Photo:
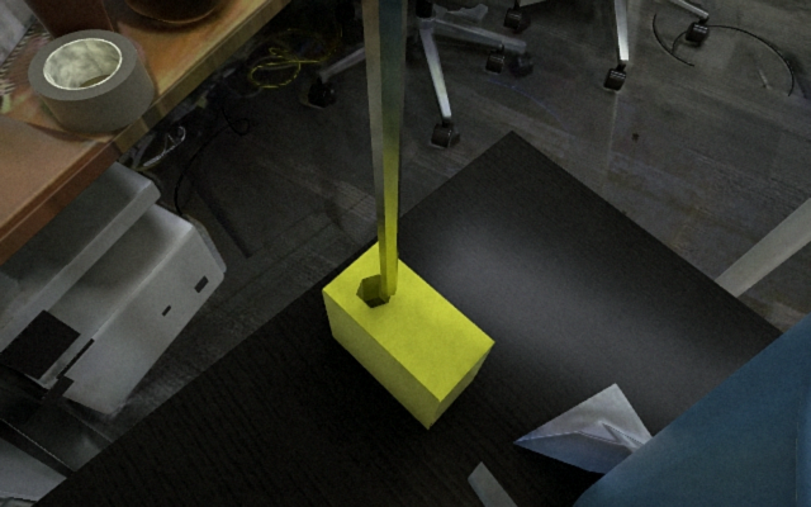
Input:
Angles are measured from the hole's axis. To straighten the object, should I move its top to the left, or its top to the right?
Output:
Top to the right

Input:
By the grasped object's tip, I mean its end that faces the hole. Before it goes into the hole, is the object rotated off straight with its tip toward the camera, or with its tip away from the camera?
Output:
It's rotated with its tip away from the camera.

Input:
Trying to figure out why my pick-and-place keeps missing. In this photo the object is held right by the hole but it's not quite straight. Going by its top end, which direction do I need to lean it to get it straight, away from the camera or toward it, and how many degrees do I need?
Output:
Away from the camera, 7°

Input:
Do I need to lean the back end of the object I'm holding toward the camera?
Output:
No.

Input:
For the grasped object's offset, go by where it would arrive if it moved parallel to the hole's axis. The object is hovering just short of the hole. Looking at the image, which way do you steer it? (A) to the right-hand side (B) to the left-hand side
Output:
B

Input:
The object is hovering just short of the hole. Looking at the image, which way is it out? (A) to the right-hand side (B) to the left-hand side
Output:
A

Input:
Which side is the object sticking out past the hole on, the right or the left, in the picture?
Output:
right
